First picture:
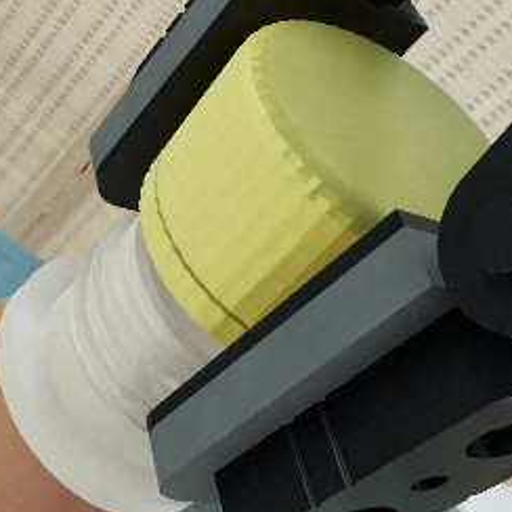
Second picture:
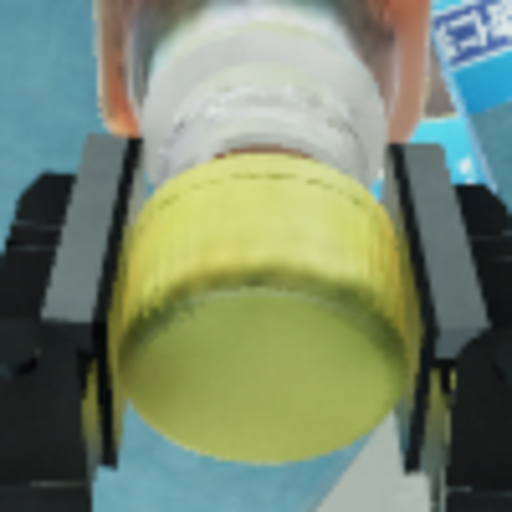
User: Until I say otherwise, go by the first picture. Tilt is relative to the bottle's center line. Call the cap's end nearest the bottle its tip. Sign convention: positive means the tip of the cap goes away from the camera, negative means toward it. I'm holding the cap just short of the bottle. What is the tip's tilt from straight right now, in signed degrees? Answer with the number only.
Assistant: 7

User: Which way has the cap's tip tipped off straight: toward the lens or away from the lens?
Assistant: Away from the lens, by 7°.

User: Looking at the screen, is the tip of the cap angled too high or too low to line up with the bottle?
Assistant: Too low
